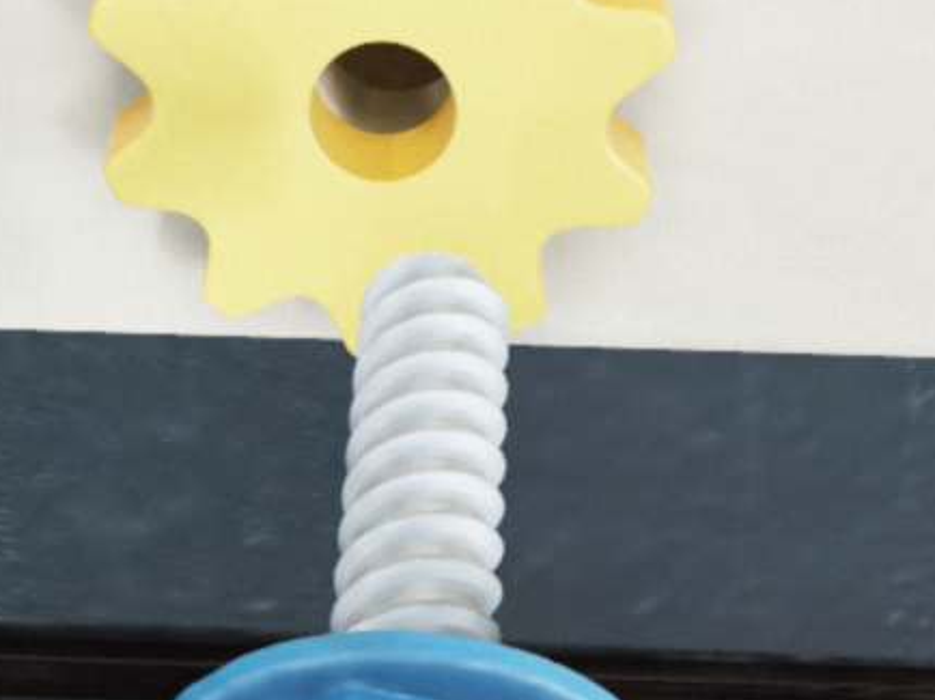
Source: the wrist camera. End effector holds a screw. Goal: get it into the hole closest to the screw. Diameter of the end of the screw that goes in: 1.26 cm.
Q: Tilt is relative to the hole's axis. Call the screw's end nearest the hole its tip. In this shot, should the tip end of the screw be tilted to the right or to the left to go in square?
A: It should be tilted to the left.

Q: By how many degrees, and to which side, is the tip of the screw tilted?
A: 2° to the right

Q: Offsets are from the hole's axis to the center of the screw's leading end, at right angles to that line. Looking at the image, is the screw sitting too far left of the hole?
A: No

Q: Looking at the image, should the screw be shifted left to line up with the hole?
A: Yes

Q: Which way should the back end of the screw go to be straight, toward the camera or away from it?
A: Toward the camera, by 9°.

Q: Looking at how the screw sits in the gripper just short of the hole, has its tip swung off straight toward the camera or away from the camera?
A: Its tip has swung 9° toward the camera.

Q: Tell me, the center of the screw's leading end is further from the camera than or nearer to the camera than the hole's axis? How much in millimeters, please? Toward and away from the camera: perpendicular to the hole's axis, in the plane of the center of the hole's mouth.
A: 1.1 mm further

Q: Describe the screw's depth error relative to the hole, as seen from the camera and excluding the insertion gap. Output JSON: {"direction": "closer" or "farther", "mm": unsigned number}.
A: {"direction": "farther", "mm": 1.1}

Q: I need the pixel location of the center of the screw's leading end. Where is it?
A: (427, 304)

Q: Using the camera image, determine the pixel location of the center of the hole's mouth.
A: (382, 114)

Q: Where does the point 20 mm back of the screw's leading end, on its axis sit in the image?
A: (415, 489)

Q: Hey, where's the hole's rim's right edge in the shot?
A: (456, 115)

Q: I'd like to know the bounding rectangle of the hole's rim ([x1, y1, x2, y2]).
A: [308, 42, 456, 182]

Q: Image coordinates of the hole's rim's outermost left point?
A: (308, 113)

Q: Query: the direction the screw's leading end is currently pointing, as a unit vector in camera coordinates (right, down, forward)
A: [0.05, -0.84, 0.54]

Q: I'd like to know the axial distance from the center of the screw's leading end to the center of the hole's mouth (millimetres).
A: 28.9

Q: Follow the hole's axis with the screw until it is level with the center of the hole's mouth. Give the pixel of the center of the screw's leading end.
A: (427, 126)
